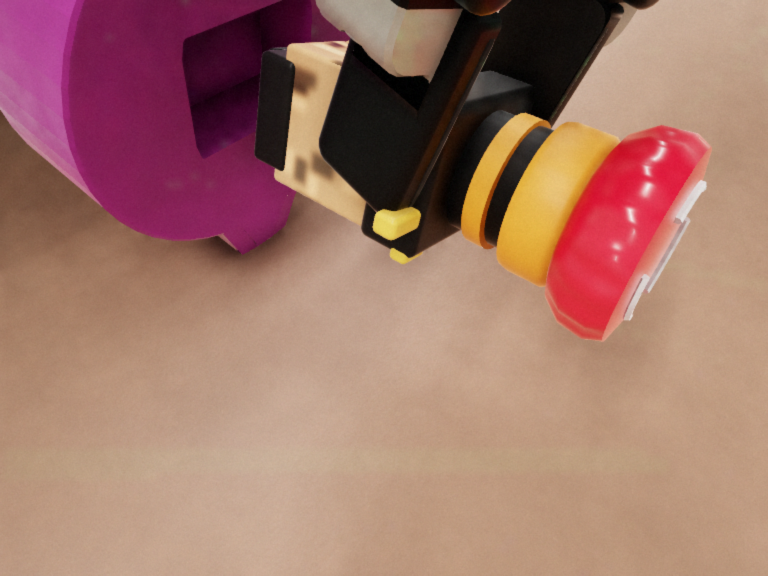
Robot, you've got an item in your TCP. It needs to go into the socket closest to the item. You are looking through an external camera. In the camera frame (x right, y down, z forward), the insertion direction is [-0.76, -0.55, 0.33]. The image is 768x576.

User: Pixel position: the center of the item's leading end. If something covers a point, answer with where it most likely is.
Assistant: (309, 95)

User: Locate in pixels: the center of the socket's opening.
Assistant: (254, 76)

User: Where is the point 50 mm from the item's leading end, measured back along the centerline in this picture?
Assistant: (496, 178)

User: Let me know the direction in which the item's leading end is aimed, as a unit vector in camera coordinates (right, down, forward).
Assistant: [-0.79, -0.46, 0.41]

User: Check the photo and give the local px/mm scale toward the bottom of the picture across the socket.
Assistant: 4.4

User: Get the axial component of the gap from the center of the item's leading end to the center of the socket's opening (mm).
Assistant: 13 mm

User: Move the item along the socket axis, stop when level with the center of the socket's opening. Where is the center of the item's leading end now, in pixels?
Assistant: (271, 71)

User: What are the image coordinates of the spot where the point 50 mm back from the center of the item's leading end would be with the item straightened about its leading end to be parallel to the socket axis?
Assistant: (487, 204)

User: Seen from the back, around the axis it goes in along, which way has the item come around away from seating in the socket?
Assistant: Clockwise

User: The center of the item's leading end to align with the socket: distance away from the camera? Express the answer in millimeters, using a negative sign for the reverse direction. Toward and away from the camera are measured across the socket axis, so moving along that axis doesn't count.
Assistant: -4

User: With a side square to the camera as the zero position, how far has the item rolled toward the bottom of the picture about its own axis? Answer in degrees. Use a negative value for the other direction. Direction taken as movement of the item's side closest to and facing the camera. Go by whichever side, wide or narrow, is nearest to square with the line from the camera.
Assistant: 21

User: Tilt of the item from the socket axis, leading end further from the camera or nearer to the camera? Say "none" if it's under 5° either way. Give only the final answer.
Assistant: none

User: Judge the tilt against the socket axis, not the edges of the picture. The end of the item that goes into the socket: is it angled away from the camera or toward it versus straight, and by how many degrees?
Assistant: Away from the camera, 4°

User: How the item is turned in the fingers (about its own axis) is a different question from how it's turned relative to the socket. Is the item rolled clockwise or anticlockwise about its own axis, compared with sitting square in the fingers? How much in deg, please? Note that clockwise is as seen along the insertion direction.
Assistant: clockwise, 3°
